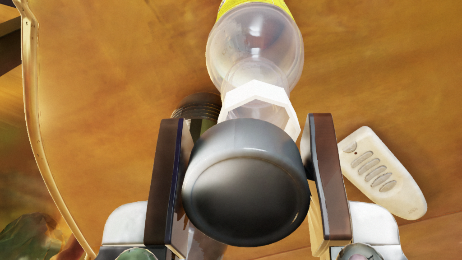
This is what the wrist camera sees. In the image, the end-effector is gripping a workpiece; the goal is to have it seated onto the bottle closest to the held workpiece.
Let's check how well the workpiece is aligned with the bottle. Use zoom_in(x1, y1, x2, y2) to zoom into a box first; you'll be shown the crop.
zoom_in(160, 40, 350, 230)
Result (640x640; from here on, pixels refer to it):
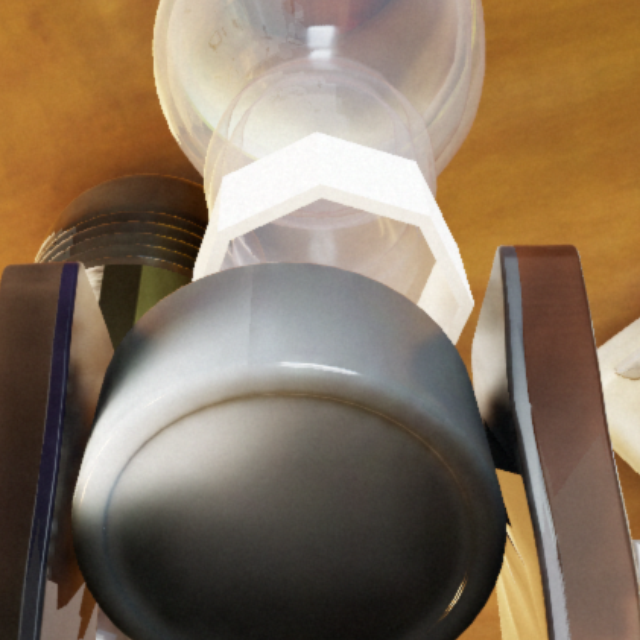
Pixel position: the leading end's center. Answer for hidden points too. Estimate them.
[286, 422]
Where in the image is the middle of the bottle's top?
[328, 314]
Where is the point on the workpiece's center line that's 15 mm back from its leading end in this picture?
[287, 530]
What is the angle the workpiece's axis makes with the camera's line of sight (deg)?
36 deg
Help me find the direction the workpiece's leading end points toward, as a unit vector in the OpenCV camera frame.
[0.03, -0.50, 0.87]
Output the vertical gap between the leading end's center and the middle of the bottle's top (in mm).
16.6 mm
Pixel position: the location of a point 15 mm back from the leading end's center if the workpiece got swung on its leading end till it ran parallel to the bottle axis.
[287, 530]
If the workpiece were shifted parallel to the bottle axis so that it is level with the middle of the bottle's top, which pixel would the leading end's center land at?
[285, 330]
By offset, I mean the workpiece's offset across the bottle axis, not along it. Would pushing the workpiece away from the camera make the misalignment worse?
Yes
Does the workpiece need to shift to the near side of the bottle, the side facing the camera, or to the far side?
near
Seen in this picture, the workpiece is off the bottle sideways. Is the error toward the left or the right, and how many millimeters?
Toward the left, 4.6 mm
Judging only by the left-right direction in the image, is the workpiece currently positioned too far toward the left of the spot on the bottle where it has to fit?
Yes
